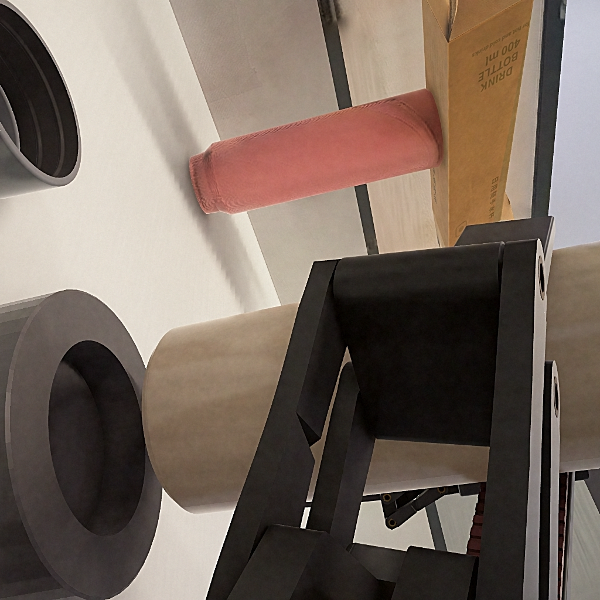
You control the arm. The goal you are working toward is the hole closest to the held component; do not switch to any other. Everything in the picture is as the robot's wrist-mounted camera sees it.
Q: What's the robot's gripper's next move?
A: Tilt the held component's back end 7 degrees further from the camera, pivoting on its leading end. Shift the held component 8 mm nearer to the camera. Then guide it straight in.
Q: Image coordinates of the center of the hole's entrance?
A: (104, 434)
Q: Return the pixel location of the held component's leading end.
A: (186, 418)
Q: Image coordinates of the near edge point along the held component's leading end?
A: (140, 427)
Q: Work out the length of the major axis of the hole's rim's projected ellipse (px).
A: 196
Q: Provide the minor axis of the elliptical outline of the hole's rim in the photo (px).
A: 95
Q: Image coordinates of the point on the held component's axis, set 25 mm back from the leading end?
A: (261, 406)
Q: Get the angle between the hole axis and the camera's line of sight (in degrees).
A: 63
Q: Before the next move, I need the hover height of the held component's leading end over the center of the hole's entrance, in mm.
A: 24
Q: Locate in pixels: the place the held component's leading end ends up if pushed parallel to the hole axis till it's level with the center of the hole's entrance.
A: (116, 432)
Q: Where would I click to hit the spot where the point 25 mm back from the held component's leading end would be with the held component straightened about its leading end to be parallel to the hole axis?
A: (264, 402)
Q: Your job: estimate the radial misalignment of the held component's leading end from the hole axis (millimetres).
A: 8
